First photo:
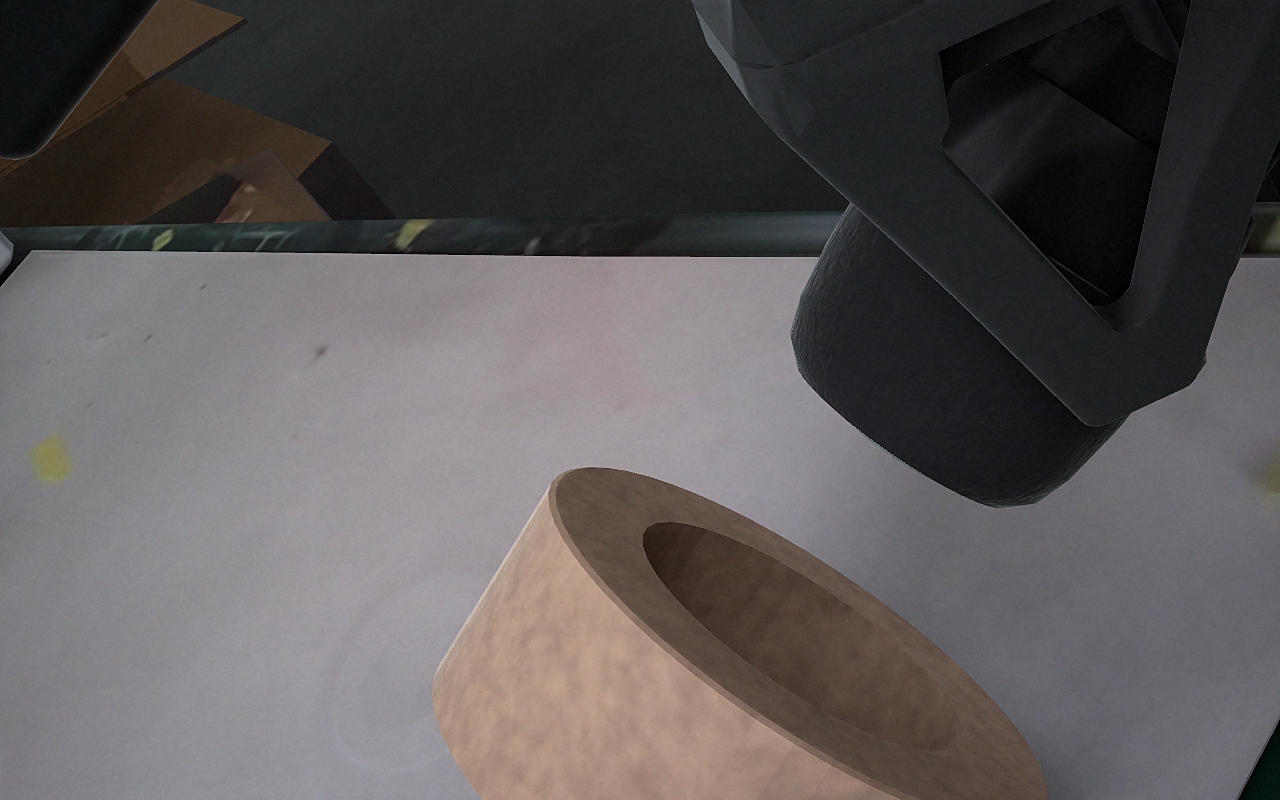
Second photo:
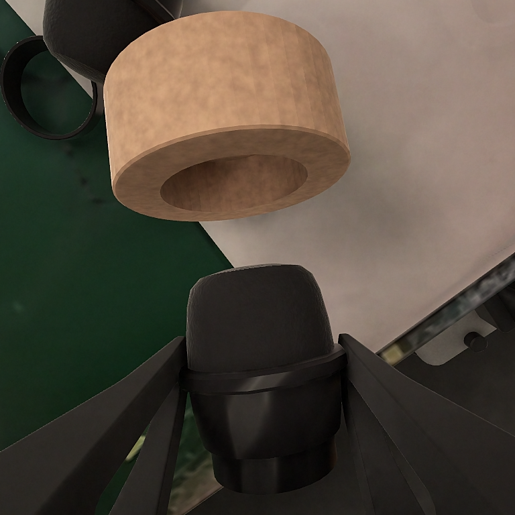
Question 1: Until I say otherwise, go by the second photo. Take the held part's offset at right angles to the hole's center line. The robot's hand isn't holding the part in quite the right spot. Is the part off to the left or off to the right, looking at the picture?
It's off to the right.
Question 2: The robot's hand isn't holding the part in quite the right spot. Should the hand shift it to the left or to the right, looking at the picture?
It should shift it to the left.
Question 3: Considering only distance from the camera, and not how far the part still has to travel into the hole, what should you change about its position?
Move it farther from the camera
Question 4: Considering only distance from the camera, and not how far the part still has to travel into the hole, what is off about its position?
It is too close to the camera
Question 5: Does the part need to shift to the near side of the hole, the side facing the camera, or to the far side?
far
